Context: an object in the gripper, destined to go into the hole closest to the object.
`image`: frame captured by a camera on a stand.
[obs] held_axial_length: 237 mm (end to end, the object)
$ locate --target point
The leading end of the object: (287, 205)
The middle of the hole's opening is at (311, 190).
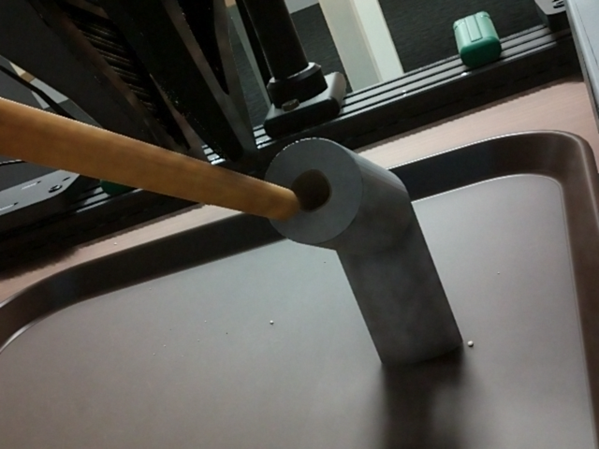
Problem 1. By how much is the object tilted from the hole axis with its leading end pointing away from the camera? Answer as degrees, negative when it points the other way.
0

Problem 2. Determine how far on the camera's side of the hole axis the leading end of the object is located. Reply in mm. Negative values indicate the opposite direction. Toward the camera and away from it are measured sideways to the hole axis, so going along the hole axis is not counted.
-1

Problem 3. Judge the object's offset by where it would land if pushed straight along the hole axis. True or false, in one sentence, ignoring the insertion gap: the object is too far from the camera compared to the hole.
True, it is too far from the camera.

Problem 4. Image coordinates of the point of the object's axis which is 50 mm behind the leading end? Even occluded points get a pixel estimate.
(197, 181)

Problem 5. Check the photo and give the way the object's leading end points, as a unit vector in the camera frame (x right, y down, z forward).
[0.34, 0.08, 0.94]

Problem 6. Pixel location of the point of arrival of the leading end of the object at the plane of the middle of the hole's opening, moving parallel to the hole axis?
(301, 209)

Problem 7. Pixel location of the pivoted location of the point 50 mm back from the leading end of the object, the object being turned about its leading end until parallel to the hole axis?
(199, 179)
